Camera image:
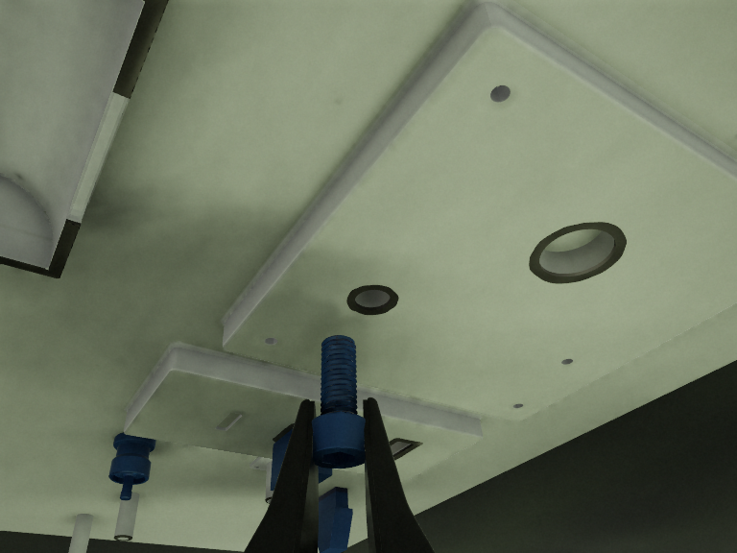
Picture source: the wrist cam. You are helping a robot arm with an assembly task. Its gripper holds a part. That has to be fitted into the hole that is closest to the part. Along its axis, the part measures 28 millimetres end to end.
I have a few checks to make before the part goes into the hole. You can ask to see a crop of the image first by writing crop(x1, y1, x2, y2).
crop(180, 250, 430, 500)
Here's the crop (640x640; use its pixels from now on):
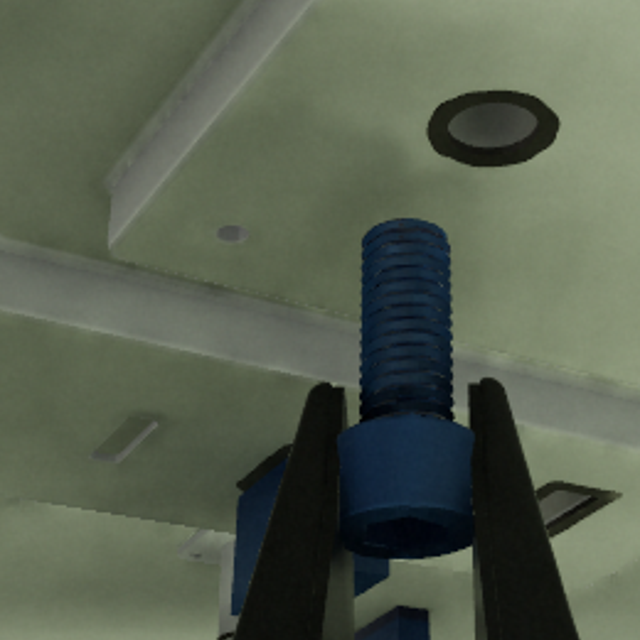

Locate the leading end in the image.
(406, 241)

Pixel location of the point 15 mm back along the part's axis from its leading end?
(406, 388)

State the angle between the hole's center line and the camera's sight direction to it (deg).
55

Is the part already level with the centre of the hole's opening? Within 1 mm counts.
no

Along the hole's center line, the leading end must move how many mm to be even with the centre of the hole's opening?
9.8 mm

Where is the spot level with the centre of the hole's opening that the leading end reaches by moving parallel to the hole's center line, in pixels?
(403, 154)

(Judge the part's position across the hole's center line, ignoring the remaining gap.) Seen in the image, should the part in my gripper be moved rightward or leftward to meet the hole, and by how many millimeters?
Rightward, 8.8 mm

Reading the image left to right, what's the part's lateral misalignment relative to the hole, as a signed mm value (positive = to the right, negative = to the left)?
-8.8 mm

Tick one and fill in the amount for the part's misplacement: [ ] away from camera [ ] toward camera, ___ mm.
Away from camera, 3.4 mm

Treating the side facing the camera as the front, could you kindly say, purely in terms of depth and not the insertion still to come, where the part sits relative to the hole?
Behind it

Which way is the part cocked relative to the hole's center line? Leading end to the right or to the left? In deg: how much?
2° right

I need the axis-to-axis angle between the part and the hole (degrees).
2
